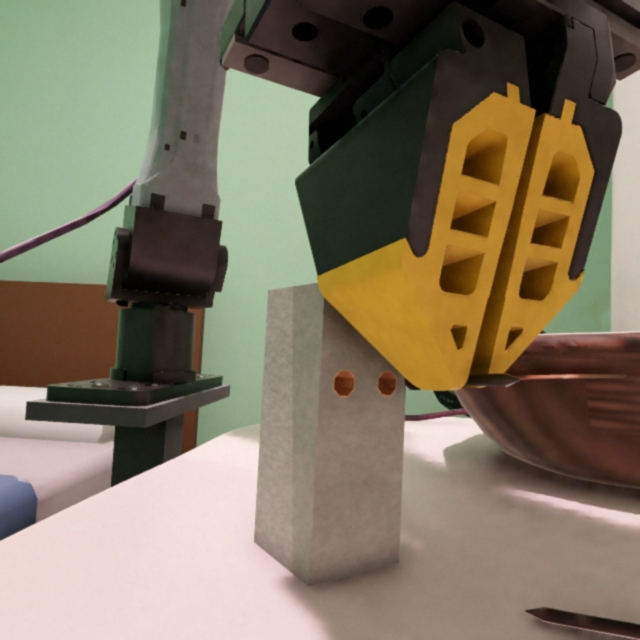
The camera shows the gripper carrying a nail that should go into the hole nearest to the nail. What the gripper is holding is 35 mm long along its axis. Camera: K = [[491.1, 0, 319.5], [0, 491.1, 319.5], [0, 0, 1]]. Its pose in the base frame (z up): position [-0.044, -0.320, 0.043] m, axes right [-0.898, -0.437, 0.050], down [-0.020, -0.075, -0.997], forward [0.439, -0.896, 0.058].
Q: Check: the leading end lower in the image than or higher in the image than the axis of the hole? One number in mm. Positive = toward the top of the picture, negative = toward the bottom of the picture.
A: 1.9

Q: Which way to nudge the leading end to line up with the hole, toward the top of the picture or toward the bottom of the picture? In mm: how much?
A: Down, 1.9 mm

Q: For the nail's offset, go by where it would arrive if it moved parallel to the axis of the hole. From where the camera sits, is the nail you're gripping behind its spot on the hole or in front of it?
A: Behind

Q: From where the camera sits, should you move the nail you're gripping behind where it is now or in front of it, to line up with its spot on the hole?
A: In front

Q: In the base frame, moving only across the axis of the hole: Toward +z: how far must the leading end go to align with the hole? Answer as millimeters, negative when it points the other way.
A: -1.7

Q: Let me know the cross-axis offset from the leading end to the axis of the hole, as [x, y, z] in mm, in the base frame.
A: [1.3, 2.3, -1.7]

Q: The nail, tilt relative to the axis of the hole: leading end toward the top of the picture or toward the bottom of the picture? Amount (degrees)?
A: Down, 4°

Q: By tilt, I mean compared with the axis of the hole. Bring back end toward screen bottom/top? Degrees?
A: Toward screen bottom, 4°

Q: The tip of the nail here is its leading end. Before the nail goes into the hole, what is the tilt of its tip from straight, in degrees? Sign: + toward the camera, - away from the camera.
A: -6°

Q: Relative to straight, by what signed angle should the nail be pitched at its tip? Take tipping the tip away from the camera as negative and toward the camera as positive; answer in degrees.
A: +6°

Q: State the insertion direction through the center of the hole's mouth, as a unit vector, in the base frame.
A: [0.86, -0.51, 0.00]

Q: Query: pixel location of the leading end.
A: (412, 379)

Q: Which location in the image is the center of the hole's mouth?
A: (387, 383)

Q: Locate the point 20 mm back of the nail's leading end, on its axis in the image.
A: (467, 379)

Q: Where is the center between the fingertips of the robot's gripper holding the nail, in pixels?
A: (458, 389)

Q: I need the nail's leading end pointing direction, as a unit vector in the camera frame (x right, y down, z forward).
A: [-0.47, 0.11, 0.87]

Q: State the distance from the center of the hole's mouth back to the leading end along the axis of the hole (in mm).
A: 7.3 mm

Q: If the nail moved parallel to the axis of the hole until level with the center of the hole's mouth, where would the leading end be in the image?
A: (394, 377)

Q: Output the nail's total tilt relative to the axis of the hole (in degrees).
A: 7°
